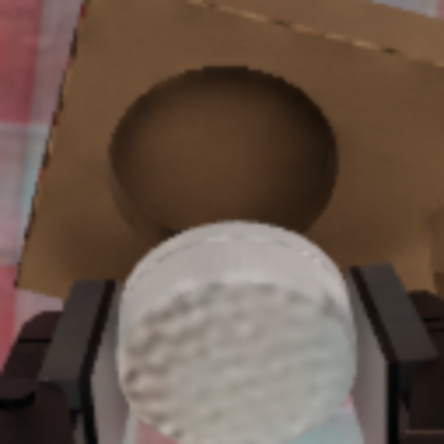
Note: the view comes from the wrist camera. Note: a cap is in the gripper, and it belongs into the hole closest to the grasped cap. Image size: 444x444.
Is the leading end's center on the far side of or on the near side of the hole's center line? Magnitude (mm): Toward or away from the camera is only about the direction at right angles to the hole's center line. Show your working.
Leading end at [235, 316], hole at [222, 170]
Gap along the axis ≈ 20.9 mm
Pushed straight in, it lands at [228, 239]
Its miss has a component of 68.8 px to the far side
Scale that way ≈ 4.93 px/mm
Offset = 68.8 / 4.93 = 14.0 mm
Answer: 14.0 mm to the far side
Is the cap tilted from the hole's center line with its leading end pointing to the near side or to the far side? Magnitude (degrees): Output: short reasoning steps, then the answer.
If it were straight, the cap would be seen about 40° from end-on
It's seen about 38° from end-on
Its rear end leans 40 - 38 = 2° to the near side, so its leading end points to the far side
Answer: 2° to the far side
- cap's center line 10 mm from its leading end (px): [237, 357]
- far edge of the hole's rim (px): [230, 263]
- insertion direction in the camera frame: [-0.04, -0.37, 0.93]
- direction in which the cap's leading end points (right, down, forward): [-0.02, -0.34, 0.94]
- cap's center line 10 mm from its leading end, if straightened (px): [238, 359]
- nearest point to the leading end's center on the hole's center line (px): [229, 244]
